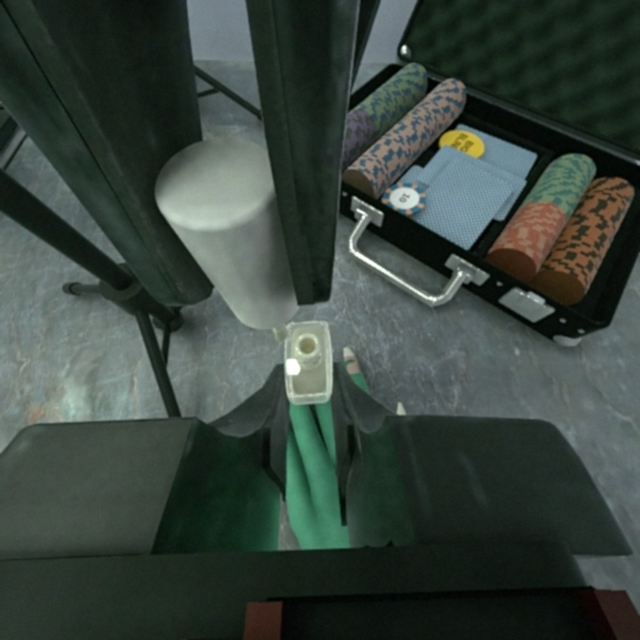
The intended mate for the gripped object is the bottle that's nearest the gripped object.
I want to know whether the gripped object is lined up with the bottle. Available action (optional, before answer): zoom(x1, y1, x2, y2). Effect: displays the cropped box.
zoom(220, 260, 360, 400)
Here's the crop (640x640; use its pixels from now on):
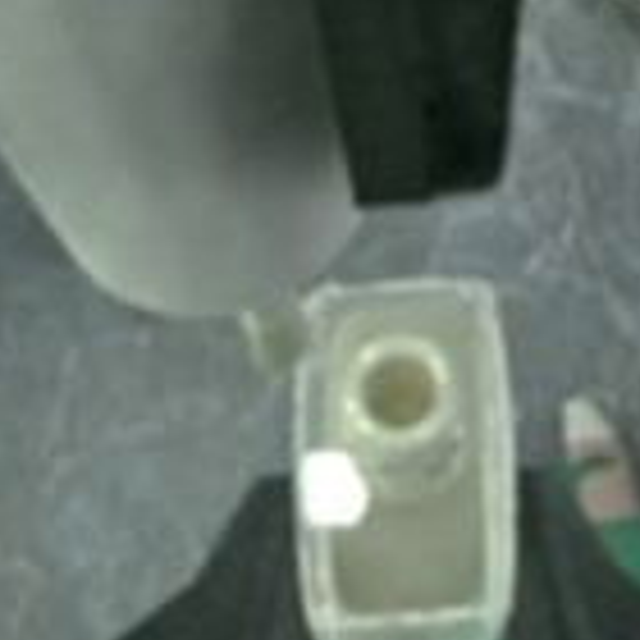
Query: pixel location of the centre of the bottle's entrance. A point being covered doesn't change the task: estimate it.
(401, 391)
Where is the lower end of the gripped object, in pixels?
(291, 357)
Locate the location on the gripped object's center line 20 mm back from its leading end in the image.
(239, 231)
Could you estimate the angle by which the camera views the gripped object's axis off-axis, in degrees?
21
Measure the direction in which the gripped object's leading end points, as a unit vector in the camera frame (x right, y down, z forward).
[0.02, 0.39, 0.92]
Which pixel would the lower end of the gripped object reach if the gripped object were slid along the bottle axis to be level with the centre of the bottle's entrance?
(325, 460)
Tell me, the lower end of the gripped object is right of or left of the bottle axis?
left
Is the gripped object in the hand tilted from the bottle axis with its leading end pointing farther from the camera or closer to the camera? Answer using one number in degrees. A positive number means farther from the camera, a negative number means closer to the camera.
0
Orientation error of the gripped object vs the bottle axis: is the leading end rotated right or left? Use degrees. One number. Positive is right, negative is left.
2
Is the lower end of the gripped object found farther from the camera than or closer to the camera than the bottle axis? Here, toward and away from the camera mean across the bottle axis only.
closer
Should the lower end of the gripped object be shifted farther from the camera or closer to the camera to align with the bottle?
farther
